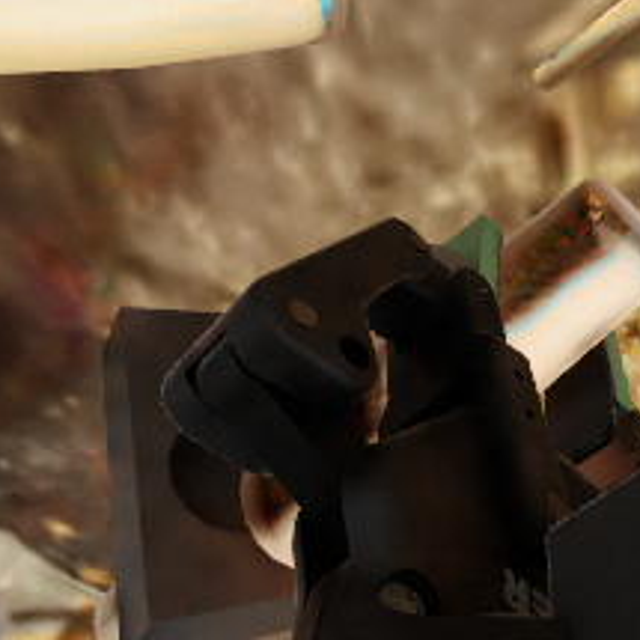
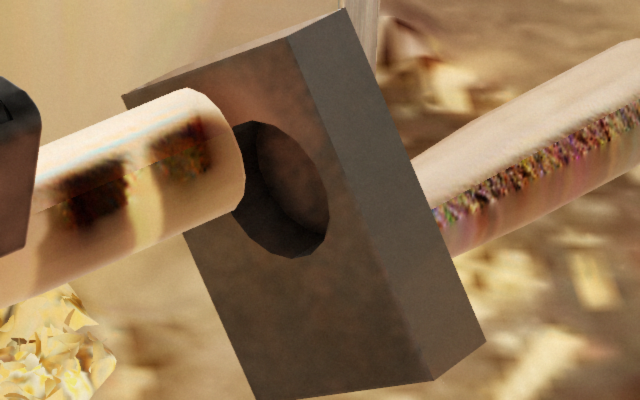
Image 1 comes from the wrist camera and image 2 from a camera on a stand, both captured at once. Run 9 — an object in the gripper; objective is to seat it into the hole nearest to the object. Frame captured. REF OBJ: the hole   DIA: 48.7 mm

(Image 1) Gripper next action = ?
Tilt the object's back end 11° left and 7° towards the camera, pivoting on its leading end. Shift the object 23.6 mm left and 6.1 mm away from the camera. Then guide it straight in.
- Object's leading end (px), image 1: (292, 506)
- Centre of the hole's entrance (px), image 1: (238, 466)
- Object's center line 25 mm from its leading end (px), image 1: (337, 468)
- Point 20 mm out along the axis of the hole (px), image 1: (258, 433)
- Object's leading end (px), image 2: (208, 148)
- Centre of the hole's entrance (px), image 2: (272, 190)
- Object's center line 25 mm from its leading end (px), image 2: (145, 175)
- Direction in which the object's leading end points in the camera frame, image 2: [0.79, -0.37, 0.49]
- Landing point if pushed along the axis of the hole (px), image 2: (222, 140)
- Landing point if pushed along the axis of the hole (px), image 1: (284, 517)
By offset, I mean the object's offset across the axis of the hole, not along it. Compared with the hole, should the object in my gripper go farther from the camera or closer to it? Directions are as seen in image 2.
It should go closer to the camera.
